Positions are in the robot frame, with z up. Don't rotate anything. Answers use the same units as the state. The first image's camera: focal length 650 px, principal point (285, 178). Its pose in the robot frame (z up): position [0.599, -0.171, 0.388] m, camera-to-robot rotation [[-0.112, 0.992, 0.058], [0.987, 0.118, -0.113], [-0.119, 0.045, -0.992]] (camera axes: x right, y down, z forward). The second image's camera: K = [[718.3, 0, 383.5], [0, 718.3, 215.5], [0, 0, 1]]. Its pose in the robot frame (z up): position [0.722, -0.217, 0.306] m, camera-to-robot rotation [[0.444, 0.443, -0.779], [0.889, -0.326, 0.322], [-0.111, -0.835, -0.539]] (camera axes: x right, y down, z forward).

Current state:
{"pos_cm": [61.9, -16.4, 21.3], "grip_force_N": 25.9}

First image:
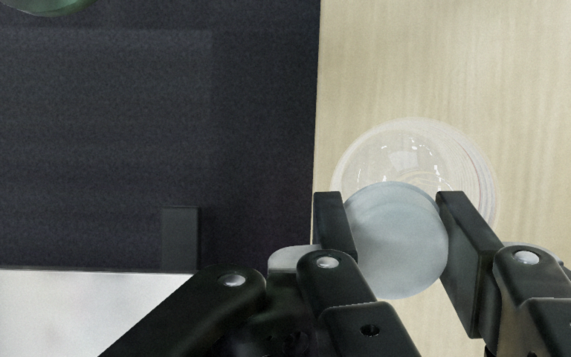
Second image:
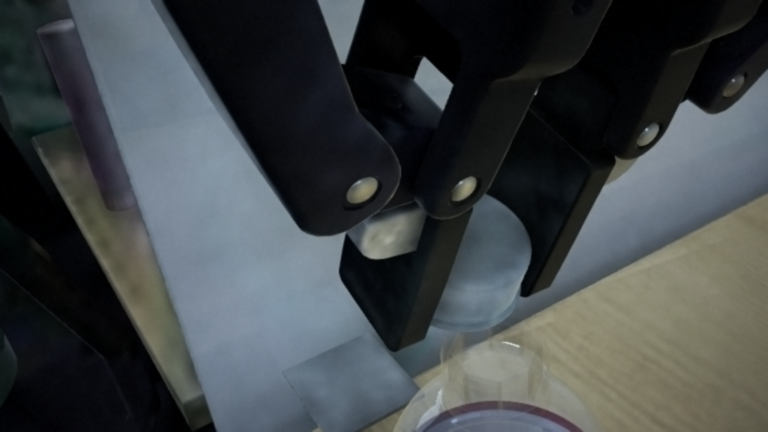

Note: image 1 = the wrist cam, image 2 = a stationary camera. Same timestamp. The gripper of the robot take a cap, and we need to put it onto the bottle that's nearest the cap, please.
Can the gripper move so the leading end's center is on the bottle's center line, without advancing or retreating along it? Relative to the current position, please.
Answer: [-0.3, 1.2, 0.0]
